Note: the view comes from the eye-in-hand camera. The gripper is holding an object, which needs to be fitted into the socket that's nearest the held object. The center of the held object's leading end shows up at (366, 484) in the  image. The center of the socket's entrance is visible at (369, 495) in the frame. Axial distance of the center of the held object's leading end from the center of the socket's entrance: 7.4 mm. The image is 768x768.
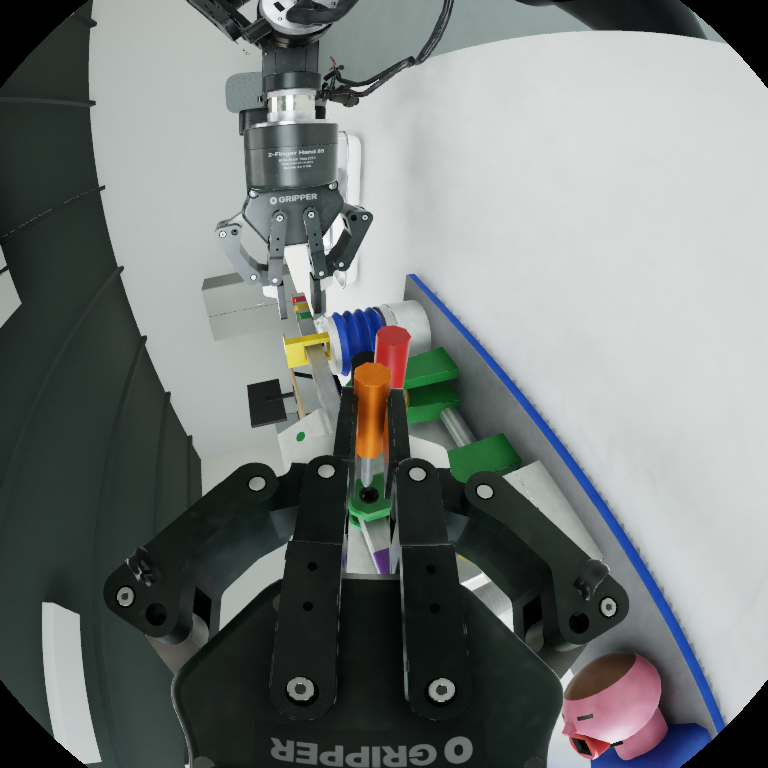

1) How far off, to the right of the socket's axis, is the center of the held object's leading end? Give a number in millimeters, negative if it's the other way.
-1.8
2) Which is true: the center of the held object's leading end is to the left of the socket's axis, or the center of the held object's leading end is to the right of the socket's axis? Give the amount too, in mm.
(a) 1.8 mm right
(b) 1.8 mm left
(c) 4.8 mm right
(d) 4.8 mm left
b
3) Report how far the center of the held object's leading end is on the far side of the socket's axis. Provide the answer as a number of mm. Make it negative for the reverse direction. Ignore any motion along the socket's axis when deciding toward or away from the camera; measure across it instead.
+2.2
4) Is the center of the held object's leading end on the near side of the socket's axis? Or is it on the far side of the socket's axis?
far side
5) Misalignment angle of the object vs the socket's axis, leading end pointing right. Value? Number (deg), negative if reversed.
+1
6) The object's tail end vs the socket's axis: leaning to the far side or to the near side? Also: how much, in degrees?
3° to the far side
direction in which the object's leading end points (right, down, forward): [-0.07, 0.75, 0.66]
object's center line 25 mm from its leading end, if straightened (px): (368, 459)
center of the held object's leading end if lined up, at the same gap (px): (369, 488)
